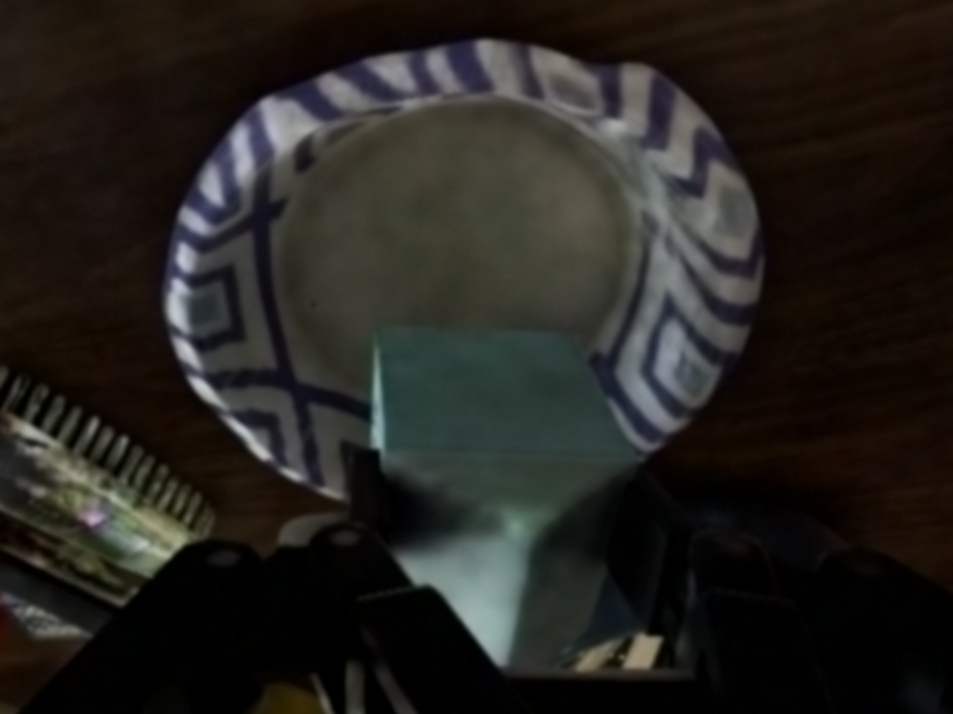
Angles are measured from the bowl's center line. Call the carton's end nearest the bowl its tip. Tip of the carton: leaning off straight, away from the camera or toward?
Away
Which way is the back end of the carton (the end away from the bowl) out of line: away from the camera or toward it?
Toward it
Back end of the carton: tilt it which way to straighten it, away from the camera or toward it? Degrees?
Away from the camera, 8°
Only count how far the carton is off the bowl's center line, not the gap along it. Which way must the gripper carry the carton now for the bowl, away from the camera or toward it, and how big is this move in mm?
Toward the camera, 18 mm.
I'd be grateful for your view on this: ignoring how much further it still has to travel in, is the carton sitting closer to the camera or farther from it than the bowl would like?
farther
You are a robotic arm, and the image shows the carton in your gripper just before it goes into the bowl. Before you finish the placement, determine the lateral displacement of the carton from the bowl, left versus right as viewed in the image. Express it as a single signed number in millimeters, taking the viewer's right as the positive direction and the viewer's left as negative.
+3 mm
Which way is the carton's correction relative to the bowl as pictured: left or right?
Left
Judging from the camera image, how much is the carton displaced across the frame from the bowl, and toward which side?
3 mm toward the right
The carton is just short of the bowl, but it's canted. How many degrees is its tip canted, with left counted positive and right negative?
+6°
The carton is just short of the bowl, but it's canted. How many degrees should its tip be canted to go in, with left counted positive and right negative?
-6°
